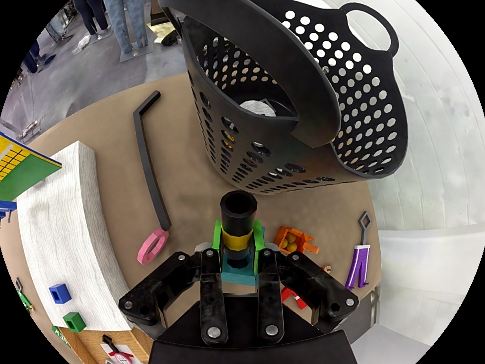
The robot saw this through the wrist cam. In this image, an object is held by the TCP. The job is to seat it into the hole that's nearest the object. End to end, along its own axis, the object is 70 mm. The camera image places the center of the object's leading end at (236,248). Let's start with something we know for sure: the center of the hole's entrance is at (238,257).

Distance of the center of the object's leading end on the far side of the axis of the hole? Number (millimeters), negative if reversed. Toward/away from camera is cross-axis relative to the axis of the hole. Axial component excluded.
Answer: 3.9
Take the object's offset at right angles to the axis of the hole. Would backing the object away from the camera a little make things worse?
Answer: Yes
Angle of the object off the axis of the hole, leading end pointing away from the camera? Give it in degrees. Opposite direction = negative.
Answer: 1
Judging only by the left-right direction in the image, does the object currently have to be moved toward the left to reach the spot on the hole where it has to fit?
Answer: No
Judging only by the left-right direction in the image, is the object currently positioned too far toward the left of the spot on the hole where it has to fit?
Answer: Yes
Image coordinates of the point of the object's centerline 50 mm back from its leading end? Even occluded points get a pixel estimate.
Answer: (237,219)
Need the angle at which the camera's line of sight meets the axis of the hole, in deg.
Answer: 25 degrees
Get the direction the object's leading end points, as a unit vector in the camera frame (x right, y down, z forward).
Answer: [-0.05, 0.75, 0.66]
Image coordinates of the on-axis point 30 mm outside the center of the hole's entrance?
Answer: (239,243)
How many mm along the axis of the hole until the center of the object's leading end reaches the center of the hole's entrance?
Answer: Hard to tell from this far: about 6 to 26 mm. A closer look would settle it.
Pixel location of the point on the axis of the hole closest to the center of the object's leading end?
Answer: (238,252)
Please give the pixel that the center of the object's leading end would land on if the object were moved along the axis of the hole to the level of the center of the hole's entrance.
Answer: (236,253)
